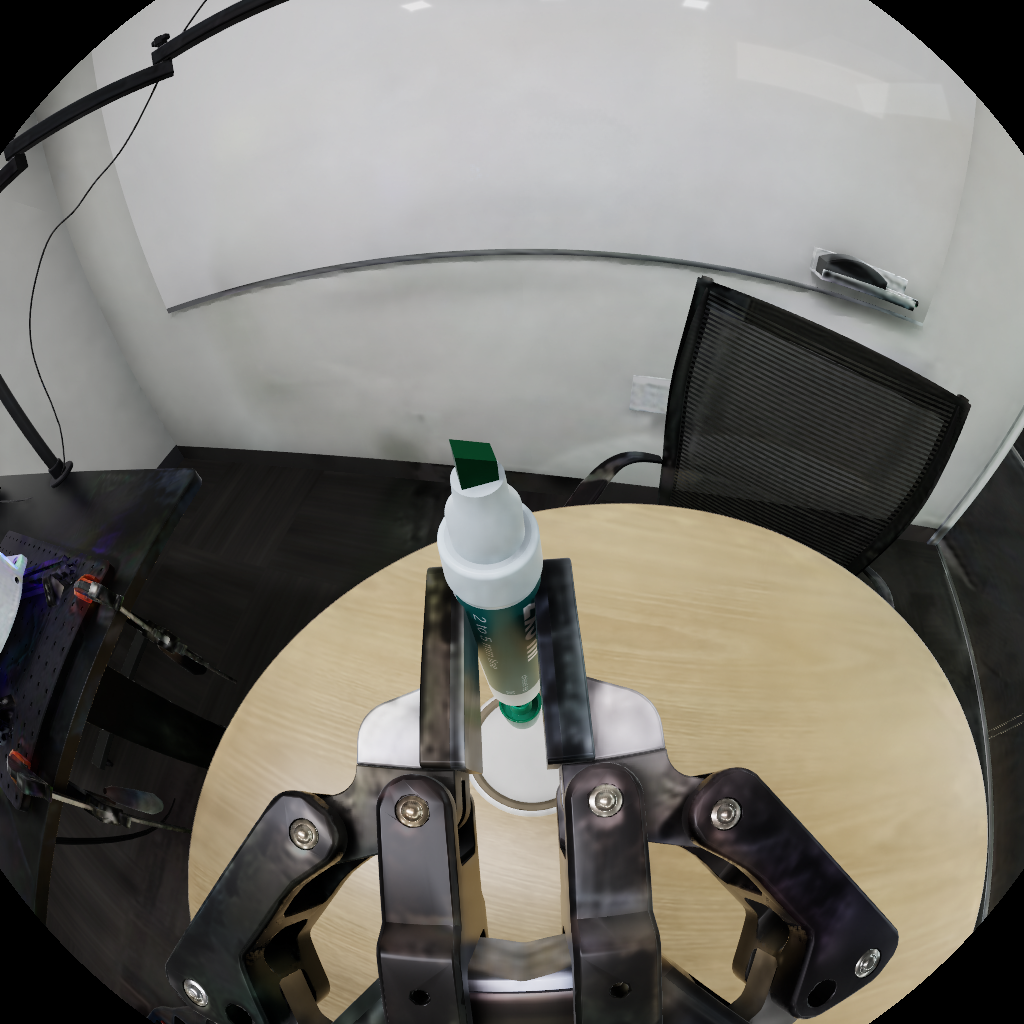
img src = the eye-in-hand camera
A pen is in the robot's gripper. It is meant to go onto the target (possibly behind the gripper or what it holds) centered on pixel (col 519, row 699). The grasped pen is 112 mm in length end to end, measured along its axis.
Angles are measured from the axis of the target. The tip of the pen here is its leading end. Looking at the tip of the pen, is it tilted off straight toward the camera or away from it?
Away
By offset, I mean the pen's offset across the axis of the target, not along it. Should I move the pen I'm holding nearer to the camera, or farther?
I should move it farther.
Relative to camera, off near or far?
Near
